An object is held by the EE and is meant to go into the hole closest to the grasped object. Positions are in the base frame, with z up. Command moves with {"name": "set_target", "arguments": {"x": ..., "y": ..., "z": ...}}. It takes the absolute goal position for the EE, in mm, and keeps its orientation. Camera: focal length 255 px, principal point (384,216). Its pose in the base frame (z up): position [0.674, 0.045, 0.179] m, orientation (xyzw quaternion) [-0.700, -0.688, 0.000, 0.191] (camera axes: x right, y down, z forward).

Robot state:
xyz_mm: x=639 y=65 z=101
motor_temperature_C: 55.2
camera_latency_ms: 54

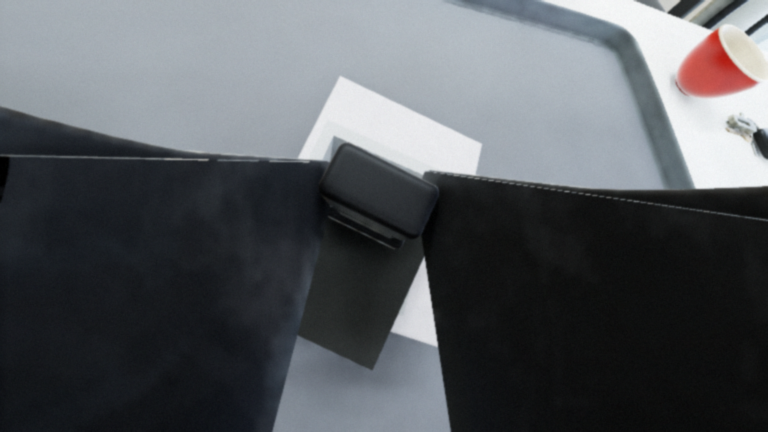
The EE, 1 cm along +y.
{"name": "set_target", "arguments": {"x": 639, "y": 75, "z": 101}}
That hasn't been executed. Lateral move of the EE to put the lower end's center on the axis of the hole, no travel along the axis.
{"name": "set_target", "arguments": {"x": 610, "y": 76, "z": 101}}
